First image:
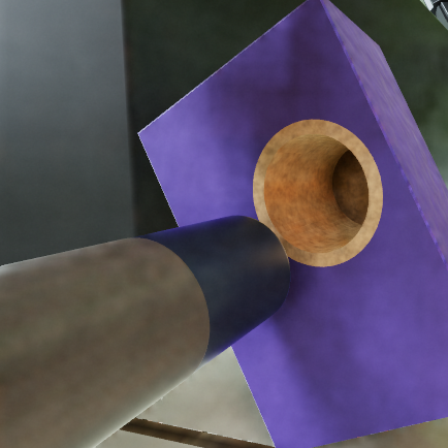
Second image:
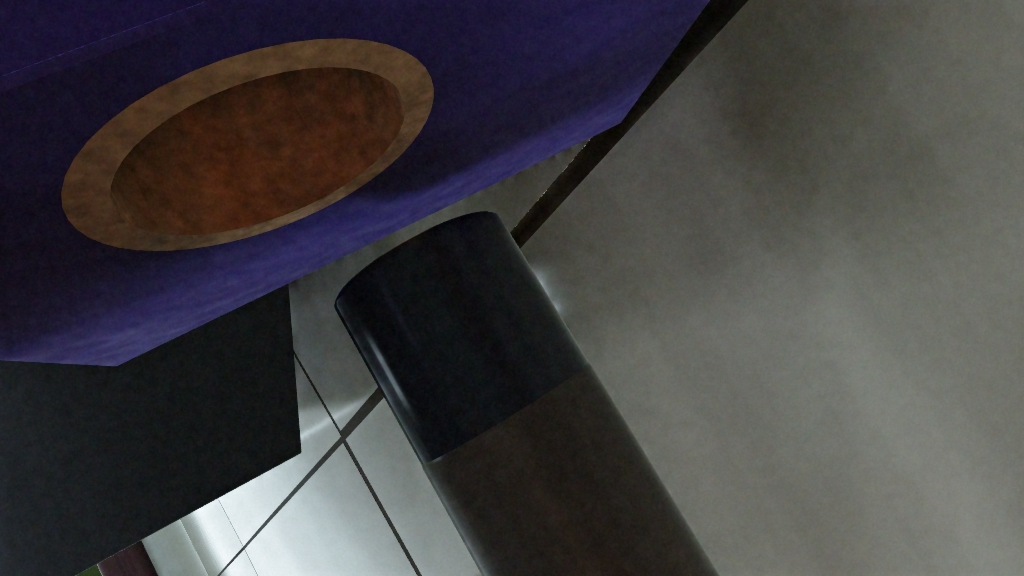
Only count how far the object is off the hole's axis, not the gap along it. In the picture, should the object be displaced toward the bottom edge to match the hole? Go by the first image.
No
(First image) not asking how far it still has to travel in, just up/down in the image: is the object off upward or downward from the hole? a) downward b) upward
a
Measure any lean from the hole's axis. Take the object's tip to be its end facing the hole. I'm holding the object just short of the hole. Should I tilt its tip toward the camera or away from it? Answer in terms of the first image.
Toward the camera.
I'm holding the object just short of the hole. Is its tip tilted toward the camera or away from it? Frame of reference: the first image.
Away from the camera.
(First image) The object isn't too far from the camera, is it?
Yes, it is.
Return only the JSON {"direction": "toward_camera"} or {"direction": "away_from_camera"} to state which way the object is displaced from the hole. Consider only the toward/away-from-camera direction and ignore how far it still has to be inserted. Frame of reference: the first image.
{"direction": "away_from_camera"}
